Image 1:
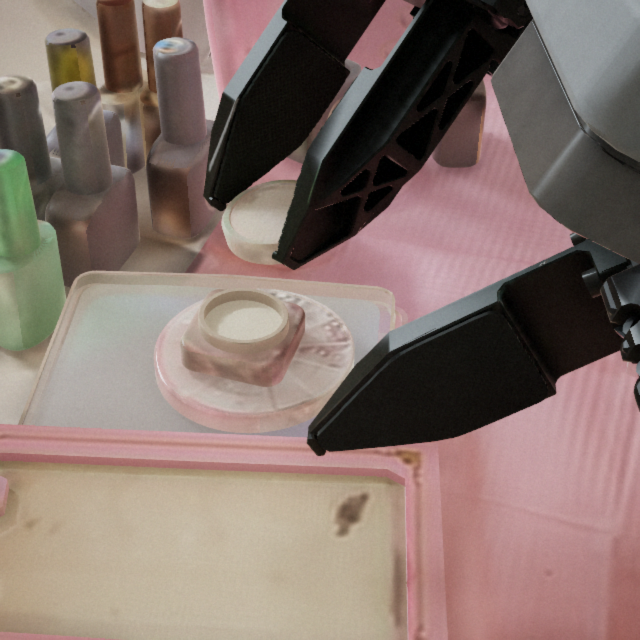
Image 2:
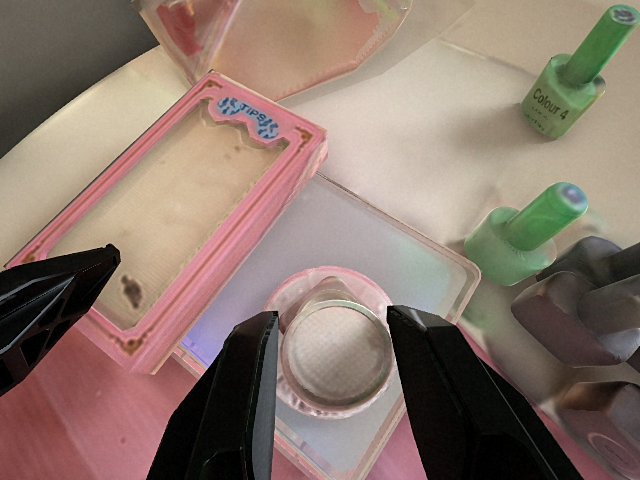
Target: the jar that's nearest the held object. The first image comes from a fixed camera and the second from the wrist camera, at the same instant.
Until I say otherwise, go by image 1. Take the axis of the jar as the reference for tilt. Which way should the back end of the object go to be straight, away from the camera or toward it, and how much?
Away from the camera, 2.9 degrees.
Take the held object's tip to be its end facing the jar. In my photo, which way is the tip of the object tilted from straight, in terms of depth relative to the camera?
Away from the camera
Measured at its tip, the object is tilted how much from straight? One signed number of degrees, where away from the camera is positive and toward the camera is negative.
+2.9°
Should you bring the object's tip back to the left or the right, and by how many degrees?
The left, 10.6°
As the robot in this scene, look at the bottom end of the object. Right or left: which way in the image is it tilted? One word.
right
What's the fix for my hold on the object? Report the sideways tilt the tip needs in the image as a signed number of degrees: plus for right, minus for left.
-10.6°
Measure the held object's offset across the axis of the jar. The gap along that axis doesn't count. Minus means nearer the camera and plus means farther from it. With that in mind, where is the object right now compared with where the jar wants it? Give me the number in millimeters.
+7.8 mm
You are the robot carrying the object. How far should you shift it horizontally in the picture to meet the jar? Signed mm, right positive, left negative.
-11.1 mm
